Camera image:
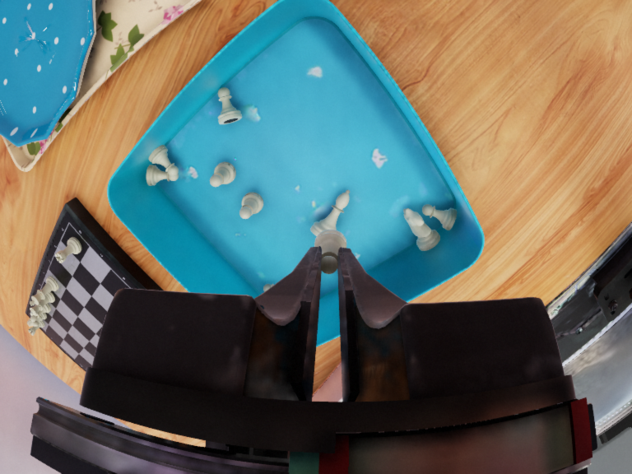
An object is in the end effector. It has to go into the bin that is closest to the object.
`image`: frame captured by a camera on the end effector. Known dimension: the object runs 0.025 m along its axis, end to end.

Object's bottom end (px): (330, 243)
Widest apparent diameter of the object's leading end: 32 px
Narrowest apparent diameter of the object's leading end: 27 px
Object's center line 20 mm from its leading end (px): (328, 264)
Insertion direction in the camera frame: [0.09, -0.47, 0.88]
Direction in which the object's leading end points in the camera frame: [0.08, -0.48, 0.87]
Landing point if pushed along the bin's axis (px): (332, 231)
